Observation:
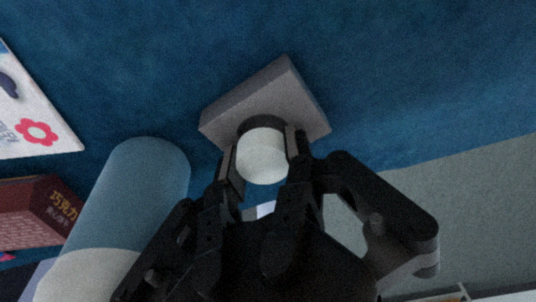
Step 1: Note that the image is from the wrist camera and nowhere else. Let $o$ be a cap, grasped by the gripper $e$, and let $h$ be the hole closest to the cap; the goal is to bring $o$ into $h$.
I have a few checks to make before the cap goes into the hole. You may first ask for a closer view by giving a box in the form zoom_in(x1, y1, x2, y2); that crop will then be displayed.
zoom_in(190, 90, 300, 200)
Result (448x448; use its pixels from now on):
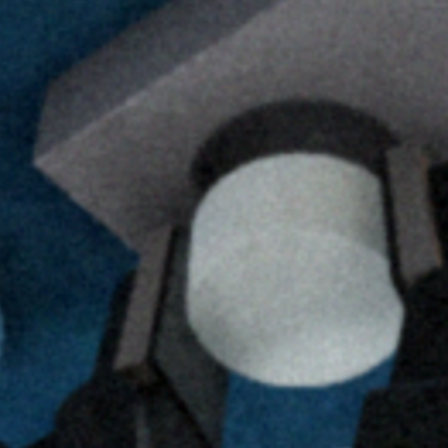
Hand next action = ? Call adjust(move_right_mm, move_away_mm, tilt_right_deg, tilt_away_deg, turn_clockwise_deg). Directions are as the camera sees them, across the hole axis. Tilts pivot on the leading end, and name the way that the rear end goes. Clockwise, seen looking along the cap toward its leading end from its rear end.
adjust(0.8, -2.0, 3, 2, 0)
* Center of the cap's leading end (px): (299, 239)
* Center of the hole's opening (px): (299, 189)
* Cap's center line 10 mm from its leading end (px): (300, 280)
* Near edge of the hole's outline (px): (290, 98)
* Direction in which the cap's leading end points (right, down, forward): [-0.03, -0.66, 0.75]
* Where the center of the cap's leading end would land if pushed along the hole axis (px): (296, 198)
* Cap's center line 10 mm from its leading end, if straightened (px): (303, 281)
